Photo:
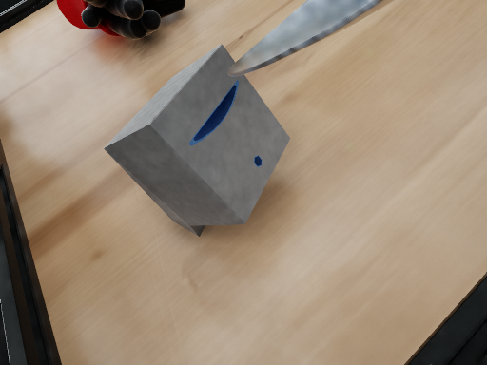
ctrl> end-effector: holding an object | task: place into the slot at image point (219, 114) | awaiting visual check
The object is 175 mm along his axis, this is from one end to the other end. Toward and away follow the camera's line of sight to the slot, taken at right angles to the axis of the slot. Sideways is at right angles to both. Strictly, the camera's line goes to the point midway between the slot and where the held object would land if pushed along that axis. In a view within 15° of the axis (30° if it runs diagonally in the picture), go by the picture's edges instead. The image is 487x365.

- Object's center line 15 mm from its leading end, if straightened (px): [271, 46]
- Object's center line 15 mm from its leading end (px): [270, 45]
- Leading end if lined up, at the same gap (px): [277, 89]
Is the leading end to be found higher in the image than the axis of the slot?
Yes
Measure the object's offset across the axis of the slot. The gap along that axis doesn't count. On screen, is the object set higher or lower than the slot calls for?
higher
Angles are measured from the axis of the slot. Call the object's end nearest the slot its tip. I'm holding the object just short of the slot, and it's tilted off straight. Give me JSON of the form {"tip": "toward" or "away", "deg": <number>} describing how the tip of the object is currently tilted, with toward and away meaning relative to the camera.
{"tip": "away", "deg": 1.7}
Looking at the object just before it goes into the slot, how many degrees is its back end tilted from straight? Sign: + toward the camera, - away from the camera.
+1.7°
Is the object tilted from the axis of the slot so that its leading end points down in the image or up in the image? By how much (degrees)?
Down, 1.2°
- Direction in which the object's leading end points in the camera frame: [-0.65, 0.12, 0.75]
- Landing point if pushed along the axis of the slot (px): [173, 102]
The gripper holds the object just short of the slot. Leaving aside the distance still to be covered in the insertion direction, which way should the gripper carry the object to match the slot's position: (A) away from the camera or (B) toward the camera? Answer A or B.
A
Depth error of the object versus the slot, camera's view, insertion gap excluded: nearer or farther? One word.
nearer
